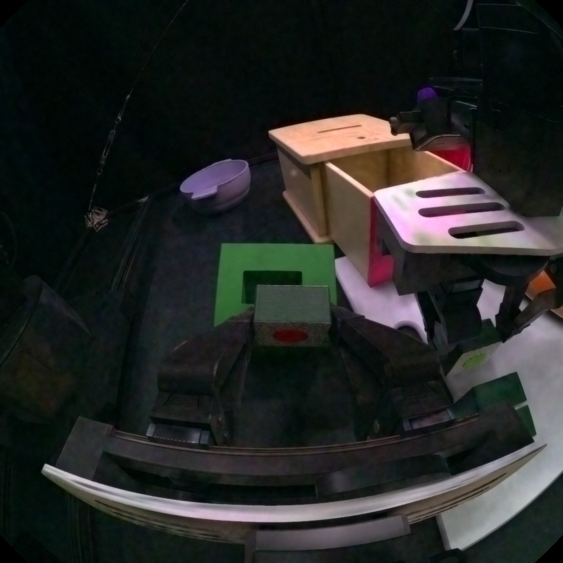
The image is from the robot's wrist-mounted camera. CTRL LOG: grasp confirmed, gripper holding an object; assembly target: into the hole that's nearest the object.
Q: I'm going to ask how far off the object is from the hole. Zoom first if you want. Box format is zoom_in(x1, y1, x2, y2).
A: zoom_in(180, 260, 380, 460)
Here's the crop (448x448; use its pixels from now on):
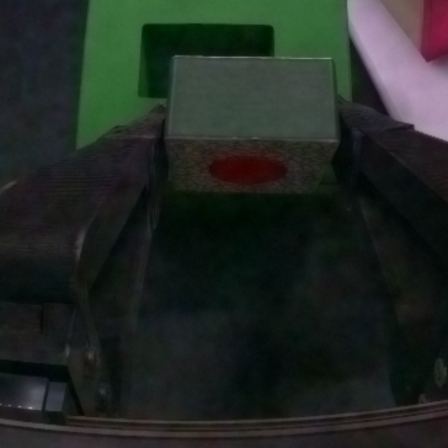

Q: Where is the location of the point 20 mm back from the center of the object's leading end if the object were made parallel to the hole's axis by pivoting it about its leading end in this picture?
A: (246, 144)

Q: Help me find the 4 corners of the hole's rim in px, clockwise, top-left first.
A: (142, 22), (274, 24), (274, 101), (137, 98)

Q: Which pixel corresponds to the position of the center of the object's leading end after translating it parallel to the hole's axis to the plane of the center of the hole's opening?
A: (244, 157)

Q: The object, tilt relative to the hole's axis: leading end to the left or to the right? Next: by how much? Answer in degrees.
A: 0°

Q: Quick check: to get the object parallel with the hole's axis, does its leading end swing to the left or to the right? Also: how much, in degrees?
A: 0°

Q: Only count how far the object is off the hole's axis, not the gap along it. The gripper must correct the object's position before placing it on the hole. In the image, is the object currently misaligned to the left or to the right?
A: To the right

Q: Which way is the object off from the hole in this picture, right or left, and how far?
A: Right, 10.5 mm

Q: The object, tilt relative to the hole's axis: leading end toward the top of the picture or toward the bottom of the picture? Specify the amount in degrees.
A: 12° down

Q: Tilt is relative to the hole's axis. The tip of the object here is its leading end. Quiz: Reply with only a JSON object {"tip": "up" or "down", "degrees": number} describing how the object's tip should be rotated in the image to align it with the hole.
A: {"tip": "up", "degrees": 12}

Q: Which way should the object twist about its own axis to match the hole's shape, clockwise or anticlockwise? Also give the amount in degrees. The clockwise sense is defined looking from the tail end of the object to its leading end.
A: 0°

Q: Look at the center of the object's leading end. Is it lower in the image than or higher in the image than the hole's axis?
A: Lower

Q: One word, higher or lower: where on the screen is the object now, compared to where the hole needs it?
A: lower

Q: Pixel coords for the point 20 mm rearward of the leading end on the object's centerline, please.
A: (247, 126)

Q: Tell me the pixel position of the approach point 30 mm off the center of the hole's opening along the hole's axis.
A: (202, 24)

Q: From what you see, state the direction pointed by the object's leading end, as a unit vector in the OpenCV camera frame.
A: [-0.01, 0.51, 0.86]

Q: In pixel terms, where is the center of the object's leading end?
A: (244, 155)

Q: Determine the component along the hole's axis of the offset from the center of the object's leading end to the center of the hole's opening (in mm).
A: 3.0

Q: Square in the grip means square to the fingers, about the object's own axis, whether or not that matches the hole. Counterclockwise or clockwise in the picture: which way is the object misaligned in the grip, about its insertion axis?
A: clockwise

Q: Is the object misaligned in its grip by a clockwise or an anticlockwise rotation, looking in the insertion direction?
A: Clockwise
